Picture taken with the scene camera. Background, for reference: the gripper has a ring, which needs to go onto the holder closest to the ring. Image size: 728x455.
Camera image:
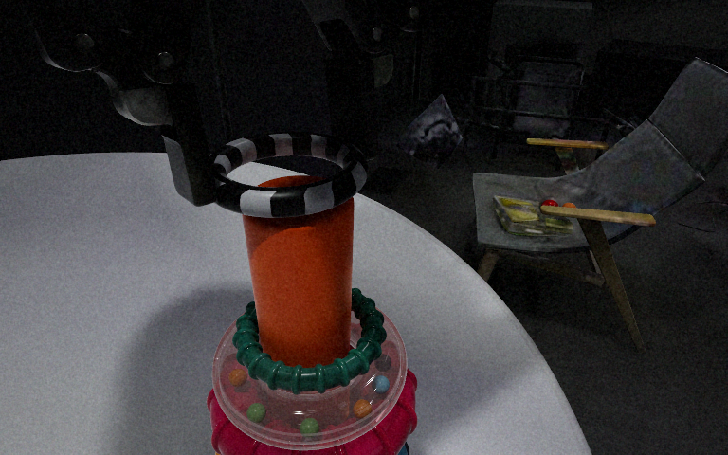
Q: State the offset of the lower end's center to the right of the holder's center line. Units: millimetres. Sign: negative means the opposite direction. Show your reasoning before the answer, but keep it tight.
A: Lower end at (285, 182), holder at (297, 195)
Gap along the axis ≈ 1.5 mm
Pushed straight on, it lands at (285, 186)
Its miss has a component of 11.4 px to the left
Scale that way ≈ 2.76 px/mm
Offset = 11.4 / 2.76 = 4.1 mm
Final answer: -4.1
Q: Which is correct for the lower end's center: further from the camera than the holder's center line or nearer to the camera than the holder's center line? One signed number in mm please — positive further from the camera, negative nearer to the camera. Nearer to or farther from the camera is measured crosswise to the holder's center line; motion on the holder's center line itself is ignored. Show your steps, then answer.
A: Lower end at (285, 182), holder at (297, 195)
Gap along the axis ≈ 1.5 mm
Pushed straight on, it lands at (285, 186)
Its miss has a component of 10.0 px further from the camera
Scale that way ≈ 1.22 px/mm
Offset = 10.0 / 1.22 = 8.2 mm
Final answer: 8.2
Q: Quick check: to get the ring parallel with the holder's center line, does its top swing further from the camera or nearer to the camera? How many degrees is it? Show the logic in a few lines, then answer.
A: Lower end at (285, 182)
10 mm back along its center line: (283, 157)
If it were straight, that would be at (283, 157)
The difference has a component of 0.0 px nearer to the camera
At about 1.07 px/mm, that's 0.0 / 1.07 = 0.0 mm
Its top leans asin(0.0 / 10) = 0° that way
Final answer: 0 degrees
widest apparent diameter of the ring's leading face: 157 px
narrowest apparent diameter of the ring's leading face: 68 px
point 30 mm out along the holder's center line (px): (293, 113)
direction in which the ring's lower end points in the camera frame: [-0.01, 0.86, 0.52]
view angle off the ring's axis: 64 degrees
